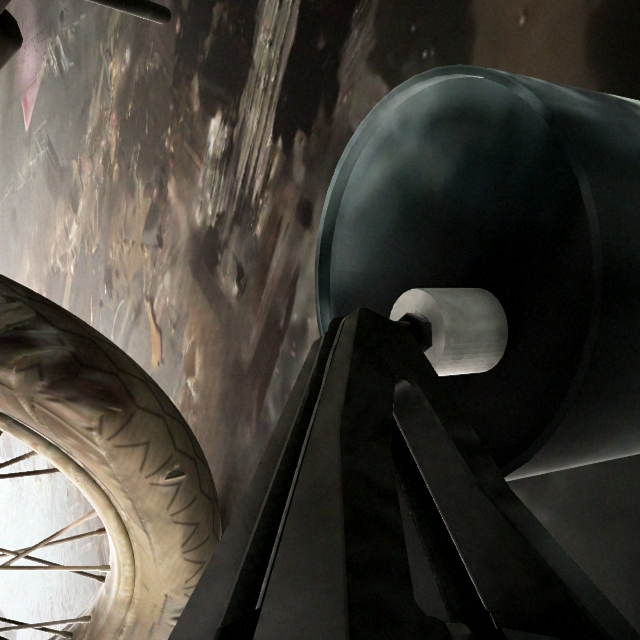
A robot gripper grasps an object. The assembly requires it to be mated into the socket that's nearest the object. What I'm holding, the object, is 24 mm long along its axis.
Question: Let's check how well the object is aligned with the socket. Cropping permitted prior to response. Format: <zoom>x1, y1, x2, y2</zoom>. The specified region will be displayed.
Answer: <zoom>250, 200, 490, 440</zoom>
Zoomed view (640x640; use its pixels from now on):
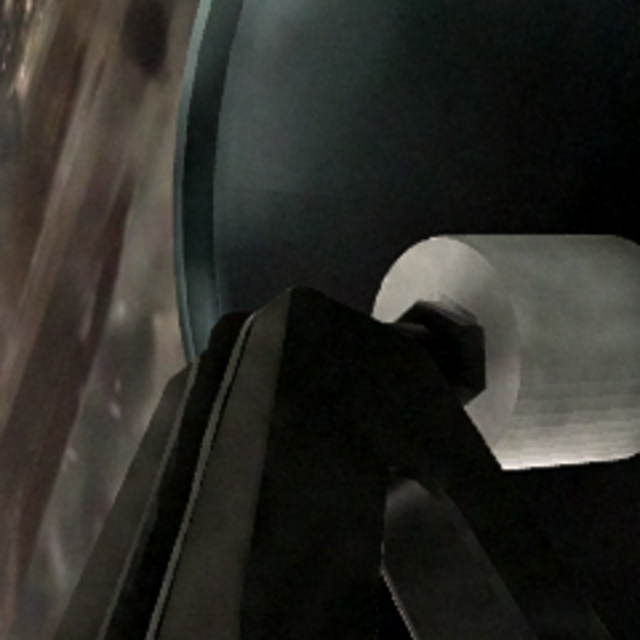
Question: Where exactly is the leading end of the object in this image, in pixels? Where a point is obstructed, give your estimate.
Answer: (448, 361)
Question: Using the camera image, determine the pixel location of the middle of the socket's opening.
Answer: (441, 355)
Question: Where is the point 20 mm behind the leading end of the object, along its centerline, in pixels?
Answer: (269, 354)
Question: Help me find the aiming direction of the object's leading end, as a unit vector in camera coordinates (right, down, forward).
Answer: [0.72, 0.04, 0.70]
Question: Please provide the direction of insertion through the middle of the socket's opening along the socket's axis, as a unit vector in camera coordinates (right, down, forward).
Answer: [0.84, -0.03, 0.54]
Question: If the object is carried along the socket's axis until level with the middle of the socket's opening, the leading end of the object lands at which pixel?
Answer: (465, 361)
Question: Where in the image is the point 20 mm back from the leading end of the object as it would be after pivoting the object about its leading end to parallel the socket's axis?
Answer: (232, 373)
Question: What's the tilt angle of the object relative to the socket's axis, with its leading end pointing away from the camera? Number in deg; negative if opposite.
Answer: 12
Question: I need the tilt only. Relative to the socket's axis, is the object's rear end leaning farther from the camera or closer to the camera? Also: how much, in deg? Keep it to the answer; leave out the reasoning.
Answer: closer, 12°
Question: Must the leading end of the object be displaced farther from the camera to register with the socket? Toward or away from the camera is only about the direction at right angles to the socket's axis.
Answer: yes
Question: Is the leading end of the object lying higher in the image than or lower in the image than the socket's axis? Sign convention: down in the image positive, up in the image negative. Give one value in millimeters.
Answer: 0.6
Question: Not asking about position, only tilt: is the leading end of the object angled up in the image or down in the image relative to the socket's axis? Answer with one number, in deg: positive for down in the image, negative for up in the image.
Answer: 3
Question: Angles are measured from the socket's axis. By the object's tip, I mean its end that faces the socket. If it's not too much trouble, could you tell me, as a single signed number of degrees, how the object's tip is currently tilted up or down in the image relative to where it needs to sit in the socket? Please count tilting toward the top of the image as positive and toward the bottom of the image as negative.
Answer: -3°
